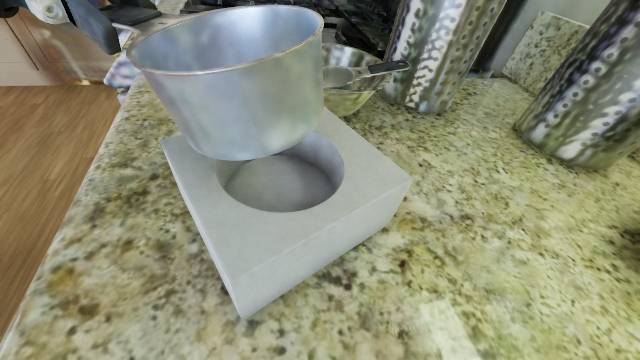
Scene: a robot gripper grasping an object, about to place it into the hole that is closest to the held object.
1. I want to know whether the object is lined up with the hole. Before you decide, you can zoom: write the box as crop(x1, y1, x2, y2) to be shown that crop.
crop(110, 0, 410, 300)
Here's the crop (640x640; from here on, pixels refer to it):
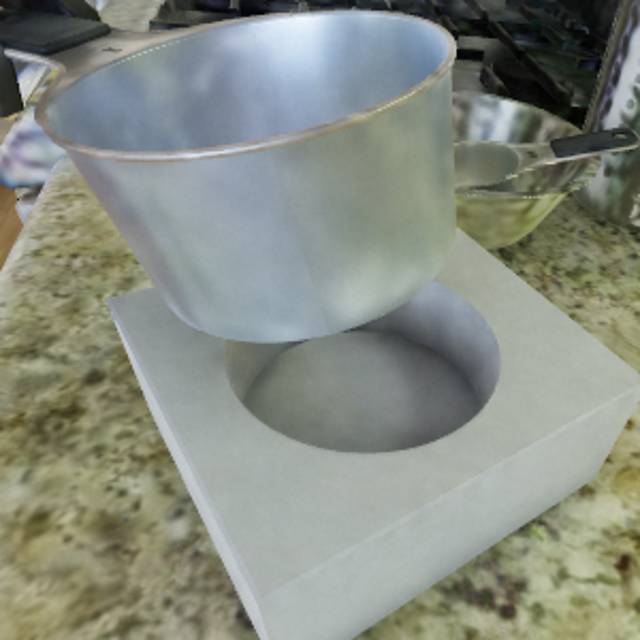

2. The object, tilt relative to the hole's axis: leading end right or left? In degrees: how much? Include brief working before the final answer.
Leading end at [313, 249]
50 mm back along its center line: [249, 45]
If it were straight, that would be at [301, 45]
The difference has a component of 52.6 px left
At about 4.94 px/mm, that's 52.6 / 4.94 = 10.6 mm
Its upper end leans asin(10.6 / 50) = 12° that way, so its leading end points right
Answer: right, 12 deg

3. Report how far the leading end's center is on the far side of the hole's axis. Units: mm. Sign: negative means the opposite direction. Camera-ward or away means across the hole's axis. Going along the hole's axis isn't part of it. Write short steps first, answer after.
Leading end at [313, 249], hole at [367, 344]
Gap along the axis ≈ 28.7 mm
Pushed straight in, it lands at [317, 328]
Its miss has a component of 15.7 px farther from the camera
Scale that way ≈ 2.12 px/mm
Offset = 15.7 / 2.12 = 7.4 mm
Answer: 7.4
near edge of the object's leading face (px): [307, 343]
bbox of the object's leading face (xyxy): [168, 181, 454, 346]
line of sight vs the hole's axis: 48 deg
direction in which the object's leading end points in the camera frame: [0.09, 0.68, 0.72]
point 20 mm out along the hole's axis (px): [369, 292]
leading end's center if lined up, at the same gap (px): [369, 266]
